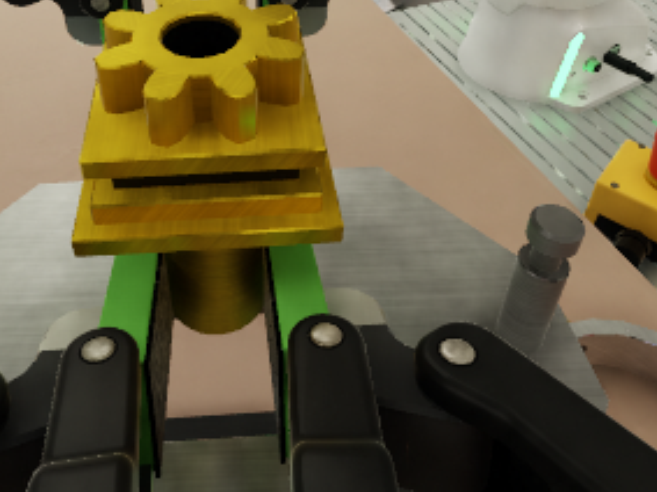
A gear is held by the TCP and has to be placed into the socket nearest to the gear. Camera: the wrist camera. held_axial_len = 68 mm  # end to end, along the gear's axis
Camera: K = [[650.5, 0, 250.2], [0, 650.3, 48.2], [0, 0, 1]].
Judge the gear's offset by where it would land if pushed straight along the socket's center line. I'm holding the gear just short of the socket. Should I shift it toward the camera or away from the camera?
I should shift it toward the camera.
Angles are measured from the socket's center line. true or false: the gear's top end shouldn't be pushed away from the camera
false
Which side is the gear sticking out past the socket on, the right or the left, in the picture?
right
